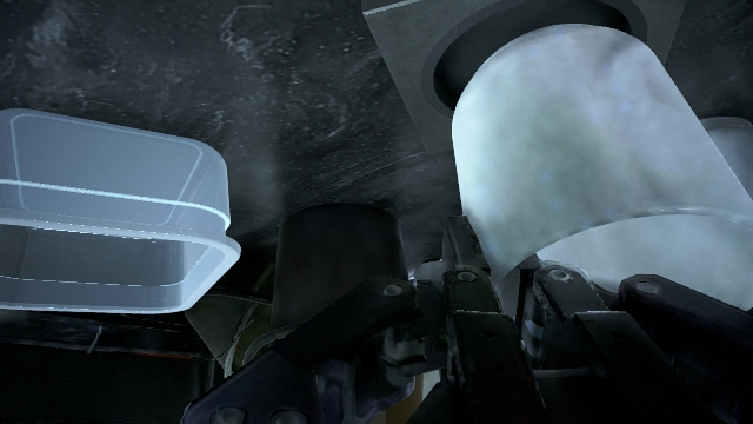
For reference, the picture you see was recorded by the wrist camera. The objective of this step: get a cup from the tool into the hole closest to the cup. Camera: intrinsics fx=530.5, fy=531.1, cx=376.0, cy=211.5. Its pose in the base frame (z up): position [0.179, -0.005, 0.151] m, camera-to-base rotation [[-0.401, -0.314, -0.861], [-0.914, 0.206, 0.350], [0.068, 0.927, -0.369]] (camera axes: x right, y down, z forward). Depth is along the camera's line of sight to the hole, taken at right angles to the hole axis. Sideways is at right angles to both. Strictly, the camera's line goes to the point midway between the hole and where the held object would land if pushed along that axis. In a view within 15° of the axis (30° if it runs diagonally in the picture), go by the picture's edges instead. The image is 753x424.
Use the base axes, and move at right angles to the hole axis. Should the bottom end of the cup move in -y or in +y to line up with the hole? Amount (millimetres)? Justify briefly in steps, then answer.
Move right ≈ -4.4 mm, along [-0.02, -1.00, 0.00]
Move away from the camera ≈ -0.7 mm, along [-1.00, 0.02, 0.00]
y: -4.4 × -1.0 + -0.7 × 0.02 = 4.4 mm
Answer: +y, 4.4 mm
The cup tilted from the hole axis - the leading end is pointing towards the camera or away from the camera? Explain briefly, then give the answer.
If it were straight, the cup would be seen about 60° from end-on
It's seen about 41° from end-on
Its back end leans 60 - 41 = 19° towards the camera, so its leading end points away from the camera
Answer: away
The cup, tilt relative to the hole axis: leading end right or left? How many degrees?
left, 4°
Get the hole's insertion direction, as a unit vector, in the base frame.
[0.00, 0.00, -1.00]
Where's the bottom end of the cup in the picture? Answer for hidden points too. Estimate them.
(548, 101)
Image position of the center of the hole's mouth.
(529, 69)
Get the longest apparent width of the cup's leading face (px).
186 px
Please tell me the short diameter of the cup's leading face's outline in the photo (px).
132 px
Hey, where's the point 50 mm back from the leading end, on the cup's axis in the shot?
(582, 196)
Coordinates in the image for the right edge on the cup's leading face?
(639, 72)
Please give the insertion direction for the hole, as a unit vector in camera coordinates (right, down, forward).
[-0.07, -0.93, 0.37]
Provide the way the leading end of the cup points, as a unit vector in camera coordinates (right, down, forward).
[-0.01, -0.76, 0.66]
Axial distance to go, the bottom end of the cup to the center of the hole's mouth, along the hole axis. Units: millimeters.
16.0 mm
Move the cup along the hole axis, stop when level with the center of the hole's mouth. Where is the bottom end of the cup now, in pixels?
(540, 67)
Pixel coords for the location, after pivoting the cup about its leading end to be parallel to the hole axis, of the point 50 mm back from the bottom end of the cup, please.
(574, 222)
